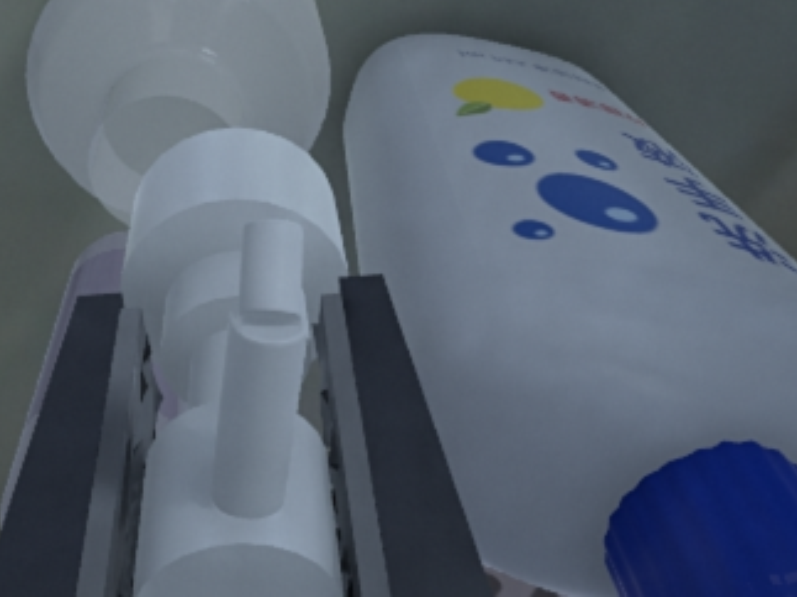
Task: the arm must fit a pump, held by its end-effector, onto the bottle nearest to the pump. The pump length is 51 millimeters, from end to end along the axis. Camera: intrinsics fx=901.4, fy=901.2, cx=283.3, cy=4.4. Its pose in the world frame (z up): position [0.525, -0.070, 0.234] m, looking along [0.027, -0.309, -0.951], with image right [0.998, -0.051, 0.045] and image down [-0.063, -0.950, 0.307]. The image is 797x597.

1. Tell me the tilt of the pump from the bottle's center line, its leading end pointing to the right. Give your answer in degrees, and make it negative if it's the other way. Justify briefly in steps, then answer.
Leading end at (234, 214)
30 mm back along its center line: (238, 392)
If it were straight, that would be at (232, 386)
The difference has a component of 7.0 px to the right
At about 10.79 px/mm, that's 7.0 / 10.79 = 0.6 mm
Its tail end leans asin(0.6 / 30) = 1° that way, so its leading end points to the left
So: -1

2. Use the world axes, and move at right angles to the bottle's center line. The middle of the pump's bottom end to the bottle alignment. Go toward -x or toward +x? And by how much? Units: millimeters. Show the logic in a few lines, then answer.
Move to the right ≈ -8.9 mm, along [0.99, -0.15, 0.00]
Move away from the viewer ≈ -5.3 mm, along [-0.15, -0.99, 0.00]
x: -8.9 × 0.99 + -5.3 × -0.15 = -8.0 mm
So: 8.0 mm -x

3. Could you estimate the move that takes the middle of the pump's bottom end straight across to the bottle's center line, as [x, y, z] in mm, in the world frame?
[-8.0, 6.6, 0.0]

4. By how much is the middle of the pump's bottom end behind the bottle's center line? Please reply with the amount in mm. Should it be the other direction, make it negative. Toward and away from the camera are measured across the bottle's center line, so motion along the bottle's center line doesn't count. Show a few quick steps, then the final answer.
Leading end at (234, 214), bottle at (173, 119)
Gap along the axis ≈ 14.7 mm
Pushed straight on, it lands at (235, 159)
Its miss has a component of 34.9 px away from the viewer
Scale that way ≈ 6.55 px/mm
Offset = 34.9 / 6.55 = 5.3 mm
So: 5.3

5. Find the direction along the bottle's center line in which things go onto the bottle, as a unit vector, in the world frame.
[0.00, 0.00, -1.00]

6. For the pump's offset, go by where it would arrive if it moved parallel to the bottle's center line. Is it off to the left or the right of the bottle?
right

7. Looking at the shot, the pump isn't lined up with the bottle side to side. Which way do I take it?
Left

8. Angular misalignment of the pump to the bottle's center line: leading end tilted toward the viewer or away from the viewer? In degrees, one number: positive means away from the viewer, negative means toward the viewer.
-1

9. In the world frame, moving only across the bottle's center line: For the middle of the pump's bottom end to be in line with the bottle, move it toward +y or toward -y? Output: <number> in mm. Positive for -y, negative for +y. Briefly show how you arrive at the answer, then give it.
Move to the right ≈ -8.9 mm, along [0.99, -0.15, 0.00]
Move away from the viewer ≈ -5.3 mm, along [-0.15, -0.99, 0.00]
y: -8.9 × -0.15 + -5.3 × -0.99 = 6.6 mm
So: -6.6

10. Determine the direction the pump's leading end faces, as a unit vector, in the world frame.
[-0.02, 0.03, -1.00]

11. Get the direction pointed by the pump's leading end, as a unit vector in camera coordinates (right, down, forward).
[-0.06, -0.33, 0.94]

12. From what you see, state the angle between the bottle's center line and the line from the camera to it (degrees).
25

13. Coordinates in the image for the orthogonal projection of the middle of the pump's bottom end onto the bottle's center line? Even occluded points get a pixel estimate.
(165, 171)
